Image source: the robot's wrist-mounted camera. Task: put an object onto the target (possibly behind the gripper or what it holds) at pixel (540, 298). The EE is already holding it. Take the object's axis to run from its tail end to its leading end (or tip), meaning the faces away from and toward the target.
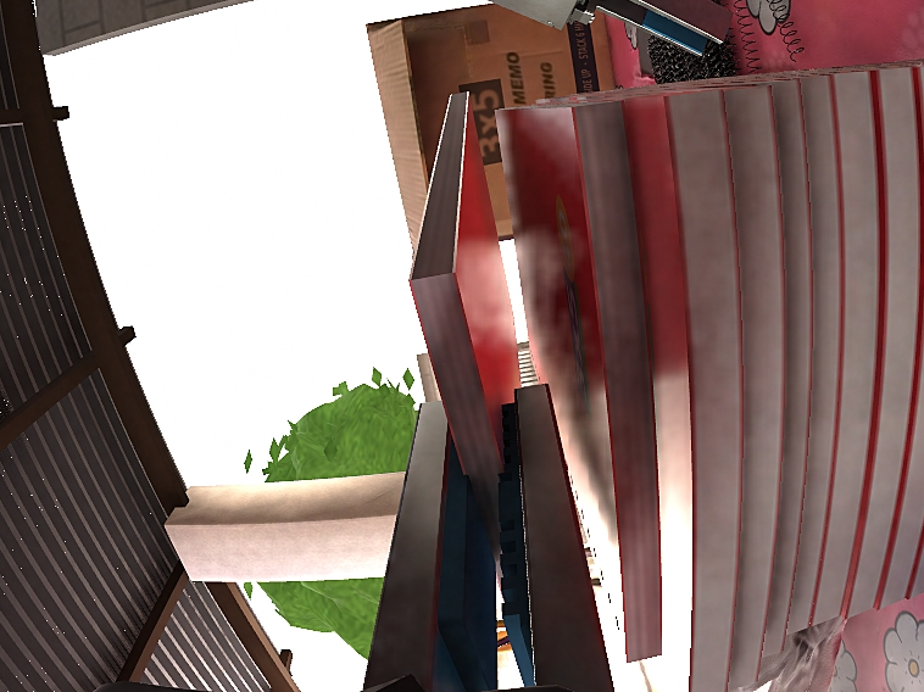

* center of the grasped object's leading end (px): [499, 306]
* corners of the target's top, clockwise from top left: [493, 108], [571, 103], [626, 667], [530, 359]
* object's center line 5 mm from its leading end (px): [478, 310]
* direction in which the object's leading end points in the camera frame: [0.98, -0.18, -0.05]
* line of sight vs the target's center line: 85°
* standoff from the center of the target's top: 8.5 mm
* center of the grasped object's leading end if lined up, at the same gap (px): [500, 305]
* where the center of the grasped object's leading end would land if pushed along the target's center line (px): [535, 300]
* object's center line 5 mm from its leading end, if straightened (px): [478, 309]

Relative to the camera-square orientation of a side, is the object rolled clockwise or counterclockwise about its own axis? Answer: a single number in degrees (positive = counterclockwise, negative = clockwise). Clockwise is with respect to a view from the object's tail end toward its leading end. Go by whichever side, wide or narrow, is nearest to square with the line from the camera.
-28

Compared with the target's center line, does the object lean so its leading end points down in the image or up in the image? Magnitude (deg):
1° up

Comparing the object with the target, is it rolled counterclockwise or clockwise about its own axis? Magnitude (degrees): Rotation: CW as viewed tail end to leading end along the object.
11° clockwise

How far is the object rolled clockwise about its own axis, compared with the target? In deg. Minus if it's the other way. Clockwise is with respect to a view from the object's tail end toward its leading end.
11

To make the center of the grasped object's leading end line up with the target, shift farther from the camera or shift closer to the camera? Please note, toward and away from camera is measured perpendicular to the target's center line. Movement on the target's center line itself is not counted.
closer

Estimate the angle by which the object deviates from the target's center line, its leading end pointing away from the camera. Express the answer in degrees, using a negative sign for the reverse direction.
-5
